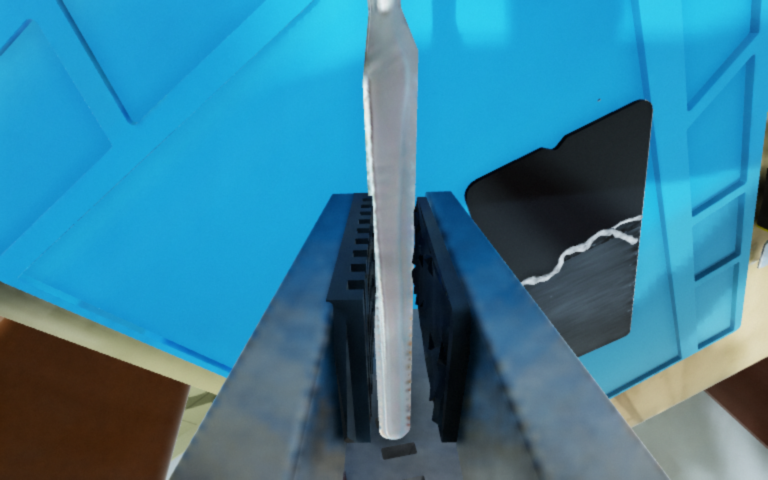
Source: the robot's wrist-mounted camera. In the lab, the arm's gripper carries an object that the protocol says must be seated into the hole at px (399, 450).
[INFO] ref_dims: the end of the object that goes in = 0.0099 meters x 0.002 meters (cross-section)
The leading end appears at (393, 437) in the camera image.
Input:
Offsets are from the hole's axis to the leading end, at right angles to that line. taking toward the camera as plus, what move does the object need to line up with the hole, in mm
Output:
+2.4 mm
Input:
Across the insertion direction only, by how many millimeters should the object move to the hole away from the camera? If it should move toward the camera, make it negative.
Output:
-2.4 mm
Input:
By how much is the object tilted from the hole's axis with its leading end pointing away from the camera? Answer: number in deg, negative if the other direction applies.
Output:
-4
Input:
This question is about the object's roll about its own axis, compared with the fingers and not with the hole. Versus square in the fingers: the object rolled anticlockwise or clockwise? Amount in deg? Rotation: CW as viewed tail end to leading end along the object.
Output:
Anticlockwise, 2°
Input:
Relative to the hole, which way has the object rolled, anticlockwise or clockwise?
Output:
Clockwise
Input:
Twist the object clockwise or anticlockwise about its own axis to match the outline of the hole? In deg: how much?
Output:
Anticlockwise, 11°
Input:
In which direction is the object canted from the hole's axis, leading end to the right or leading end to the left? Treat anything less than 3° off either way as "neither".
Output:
Right
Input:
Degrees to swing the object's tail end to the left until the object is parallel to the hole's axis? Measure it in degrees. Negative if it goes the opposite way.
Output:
-10
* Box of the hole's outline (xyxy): [380, 442, 417, 460]
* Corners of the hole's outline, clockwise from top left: (380, 448), (414, 442), (417, 453), (383, 460)
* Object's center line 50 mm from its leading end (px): (392, 314)
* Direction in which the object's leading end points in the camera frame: [0.02, 0.90, 0.44]
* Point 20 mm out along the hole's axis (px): (409, 417)
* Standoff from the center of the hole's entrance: 1.7 mm
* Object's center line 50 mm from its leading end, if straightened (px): (423, 332)
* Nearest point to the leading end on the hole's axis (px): (400, 448)
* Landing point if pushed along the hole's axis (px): (392, 439)
